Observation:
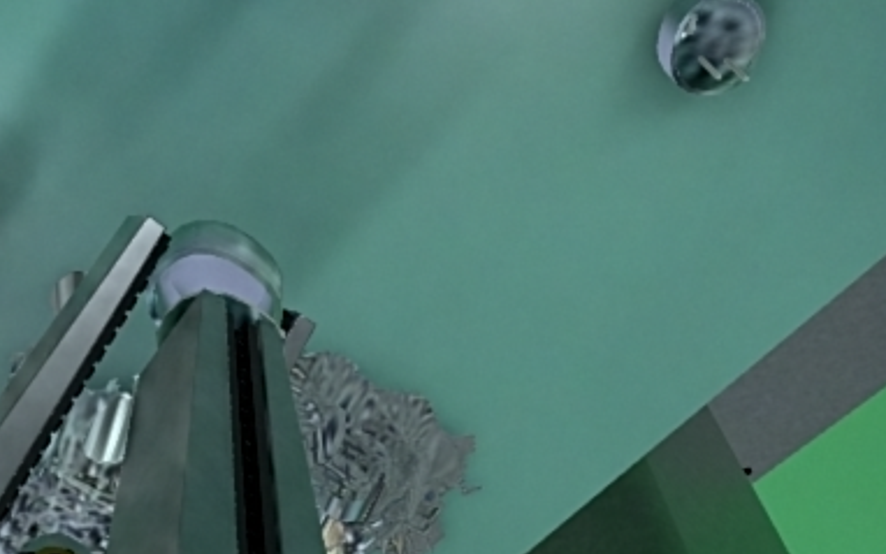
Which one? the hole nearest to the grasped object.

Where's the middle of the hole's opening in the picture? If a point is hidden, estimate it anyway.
[213, 306]
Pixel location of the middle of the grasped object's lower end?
[220, 343]
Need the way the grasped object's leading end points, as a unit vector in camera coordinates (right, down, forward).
[-0.02, -0.50, 0.87]
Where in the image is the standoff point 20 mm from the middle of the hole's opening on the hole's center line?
[207, 364]
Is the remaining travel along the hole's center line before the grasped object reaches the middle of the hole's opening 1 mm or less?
no
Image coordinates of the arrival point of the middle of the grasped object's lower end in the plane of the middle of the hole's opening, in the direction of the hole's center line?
[224, 307]
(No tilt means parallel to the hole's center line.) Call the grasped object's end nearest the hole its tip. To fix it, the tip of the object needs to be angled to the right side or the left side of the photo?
It needs to be angled to the right side.
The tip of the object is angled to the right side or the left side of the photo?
It is angled to the left side.
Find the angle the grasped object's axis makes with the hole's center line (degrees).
4 degrees
